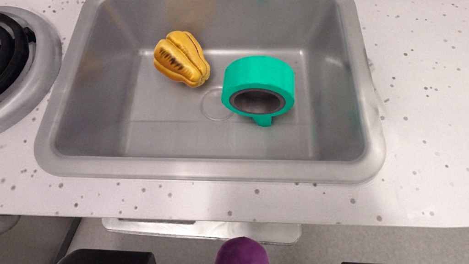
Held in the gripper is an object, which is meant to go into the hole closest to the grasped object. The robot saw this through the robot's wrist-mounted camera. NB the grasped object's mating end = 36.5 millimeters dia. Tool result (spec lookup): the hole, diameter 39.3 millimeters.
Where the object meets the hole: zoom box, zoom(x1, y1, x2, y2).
zoom(120, 14, 370, 264)
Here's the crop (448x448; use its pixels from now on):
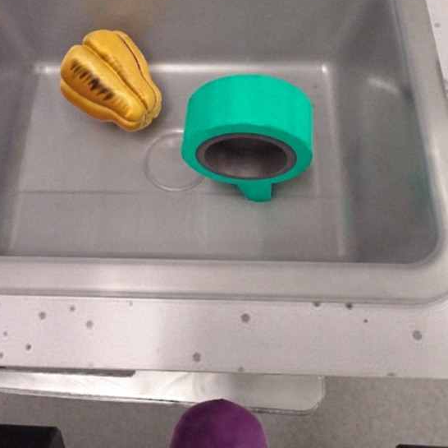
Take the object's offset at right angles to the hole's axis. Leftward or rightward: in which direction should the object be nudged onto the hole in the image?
Rightward
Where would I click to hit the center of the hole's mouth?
[245, 159]
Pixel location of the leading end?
[222, 398]
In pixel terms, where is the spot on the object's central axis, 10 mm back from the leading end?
[220, 428]
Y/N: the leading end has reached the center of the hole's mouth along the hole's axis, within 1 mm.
No
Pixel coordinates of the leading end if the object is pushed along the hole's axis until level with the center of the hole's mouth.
[240, 158]
